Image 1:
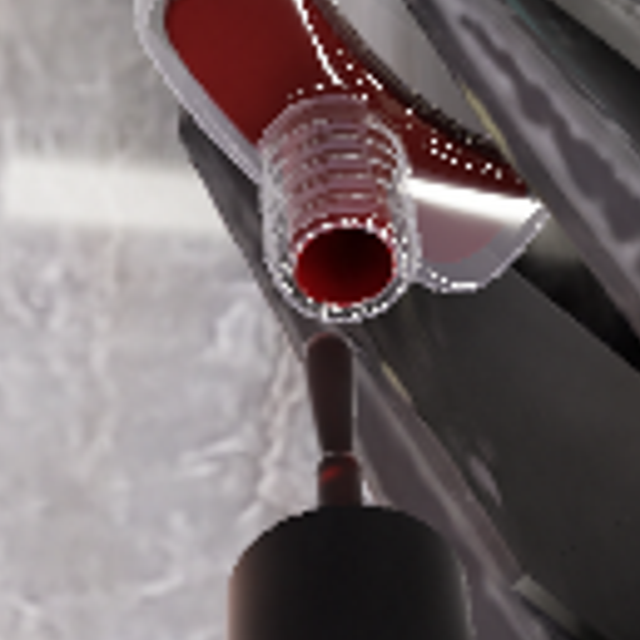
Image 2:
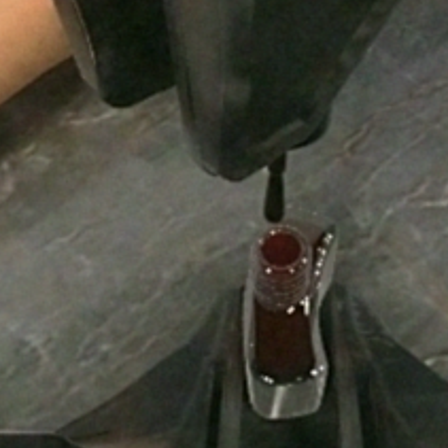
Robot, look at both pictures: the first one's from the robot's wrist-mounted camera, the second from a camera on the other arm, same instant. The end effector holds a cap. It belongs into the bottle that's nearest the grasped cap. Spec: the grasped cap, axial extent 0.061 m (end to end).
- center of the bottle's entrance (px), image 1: (344, 267)
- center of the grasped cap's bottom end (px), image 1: (328, 348)
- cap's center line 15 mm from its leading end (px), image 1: (337, 488)
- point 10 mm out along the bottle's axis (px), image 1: (351, 358)
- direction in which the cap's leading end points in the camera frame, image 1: [-0.06, -0.43, 0.90]
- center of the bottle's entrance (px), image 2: (280, 249)
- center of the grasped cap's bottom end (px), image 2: (273, 217)
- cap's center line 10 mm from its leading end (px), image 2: (275, 180)
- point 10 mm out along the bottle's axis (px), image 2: (279, 219)
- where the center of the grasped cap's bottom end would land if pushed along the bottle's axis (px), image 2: (275, 243)
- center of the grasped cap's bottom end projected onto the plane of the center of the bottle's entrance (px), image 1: (323, 268)

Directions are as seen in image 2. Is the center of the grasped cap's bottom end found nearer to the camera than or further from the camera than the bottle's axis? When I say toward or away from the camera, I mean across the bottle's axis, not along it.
further

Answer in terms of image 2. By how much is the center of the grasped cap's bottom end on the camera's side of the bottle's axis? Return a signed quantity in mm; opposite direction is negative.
-1.2

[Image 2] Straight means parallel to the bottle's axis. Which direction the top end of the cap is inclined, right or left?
It is inclined to the right.

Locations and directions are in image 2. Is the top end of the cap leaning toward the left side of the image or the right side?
Right side

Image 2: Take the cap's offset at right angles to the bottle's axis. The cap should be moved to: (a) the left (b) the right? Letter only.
b

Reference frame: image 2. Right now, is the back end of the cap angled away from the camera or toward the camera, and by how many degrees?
Away from the camera, 3 degrees
